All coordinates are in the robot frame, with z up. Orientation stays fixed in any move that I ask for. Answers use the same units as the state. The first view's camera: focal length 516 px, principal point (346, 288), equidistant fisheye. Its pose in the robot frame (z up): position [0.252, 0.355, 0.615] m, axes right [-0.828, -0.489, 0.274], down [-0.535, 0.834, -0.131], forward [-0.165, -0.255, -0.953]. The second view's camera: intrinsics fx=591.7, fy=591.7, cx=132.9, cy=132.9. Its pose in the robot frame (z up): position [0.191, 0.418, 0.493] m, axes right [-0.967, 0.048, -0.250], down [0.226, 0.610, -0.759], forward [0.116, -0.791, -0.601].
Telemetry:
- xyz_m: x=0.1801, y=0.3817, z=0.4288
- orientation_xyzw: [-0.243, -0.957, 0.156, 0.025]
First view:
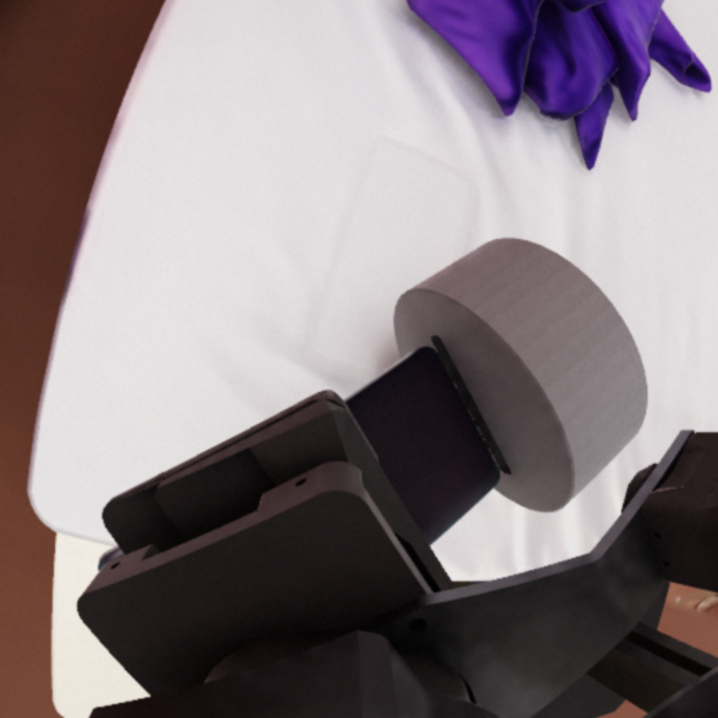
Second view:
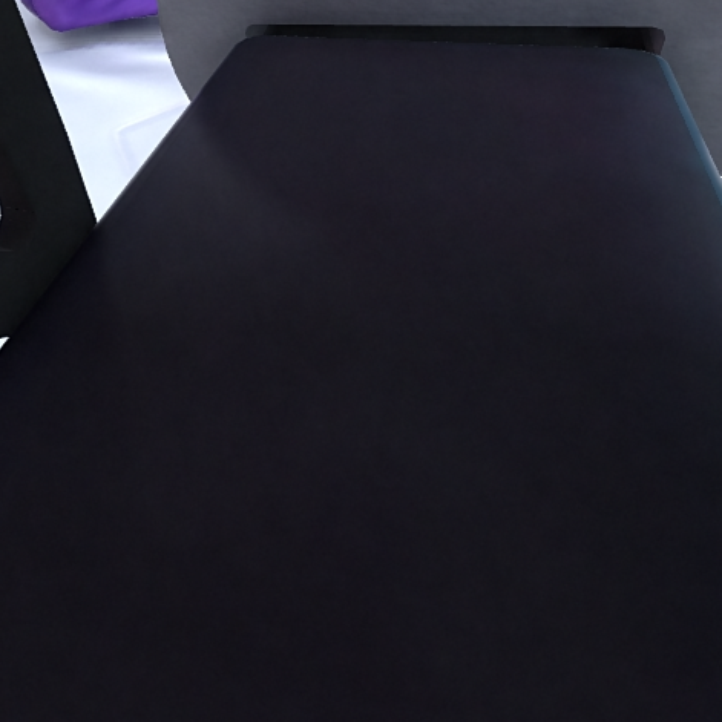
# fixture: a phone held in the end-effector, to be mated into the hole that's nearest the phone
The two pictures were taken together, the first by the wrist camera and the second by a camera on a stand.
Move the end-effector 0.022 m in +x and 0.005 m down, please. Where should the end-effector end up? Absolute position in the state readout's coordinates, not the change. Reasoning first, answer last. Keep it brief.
Now at x=0.1801, y=0.3817, z=0.4288
Move by x=0.0220, y=0.0000, z=-0.0050
x: 0.1801 + 0.0220 = 0.2021
y: 0.3817 + 0.0000 = 0.3817
z: 0.4288 - 0.0050 = 0.4238
Final answer: x=0.2021, y=0.3817, z=0.4238
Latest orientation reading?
[-0.243, -0.957, 0.156, 0.025]
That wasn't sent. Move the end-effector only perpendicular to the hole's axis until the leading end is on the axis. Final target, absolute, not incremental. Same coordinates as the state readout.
x=0.1801, y=0.3817, z=0.4288
